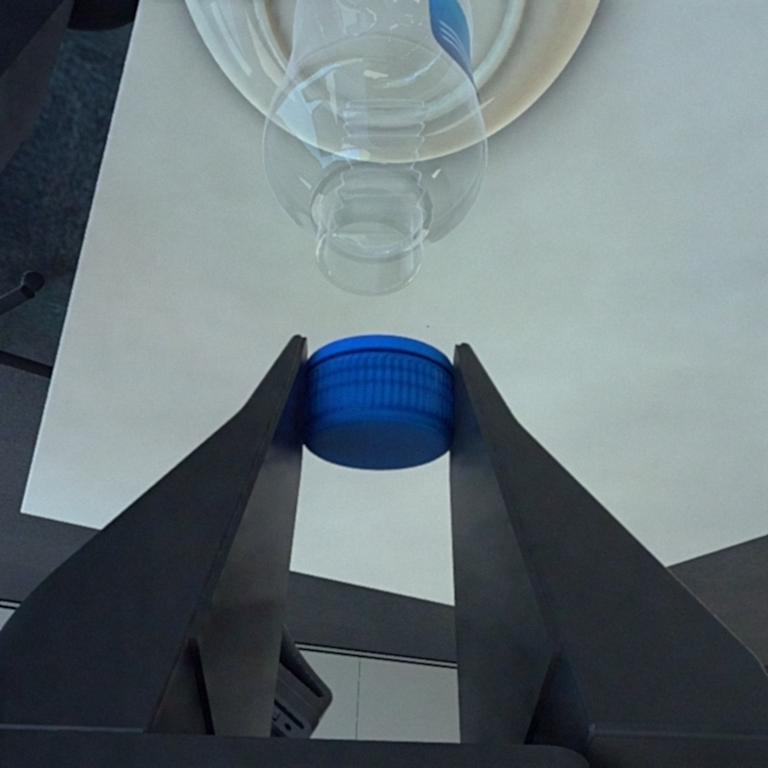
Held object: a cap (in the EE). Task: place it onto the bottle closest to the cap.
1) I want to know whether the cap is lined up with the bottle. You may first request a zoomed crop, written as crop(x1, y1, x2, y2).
crop(180, 170, 530, 520)
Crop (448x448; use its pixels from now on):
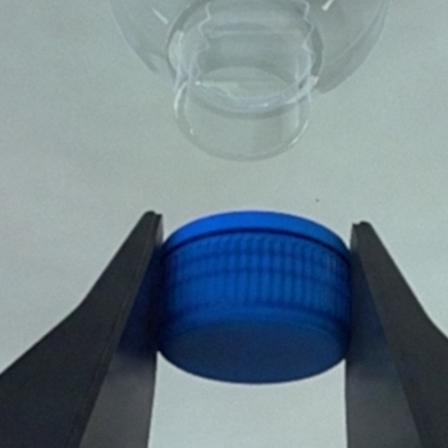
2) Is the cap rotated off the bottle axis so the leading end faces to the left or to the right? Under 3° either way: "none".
none
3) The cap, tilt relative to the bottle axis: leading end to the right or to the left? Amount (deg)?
2° left
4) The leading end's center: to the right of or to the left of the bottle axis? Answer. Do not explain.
right
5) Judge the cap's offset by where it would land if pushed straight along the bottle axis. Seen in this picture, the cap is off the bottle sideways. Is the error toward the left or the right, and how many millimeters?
Toward the right, 3.9 mm
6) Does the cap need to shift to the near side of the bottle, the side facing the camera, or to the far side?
near
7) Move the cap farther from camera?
No
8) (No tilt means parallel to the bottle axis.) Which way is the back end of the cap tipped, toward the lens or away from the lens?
Away from the lens
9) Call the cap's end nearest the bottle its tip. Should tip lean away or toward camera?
away
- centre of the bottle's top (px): (241, 114)
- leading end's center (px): (254, 261)
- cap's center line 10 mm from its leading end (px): (254, 316)
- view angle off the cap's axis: 61°
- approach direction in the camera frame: [0.03, -0.81, 0.59]
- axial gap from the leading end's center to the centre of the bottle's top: 34.7 mm
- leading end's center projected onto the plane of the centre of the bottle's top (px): (261, 118)
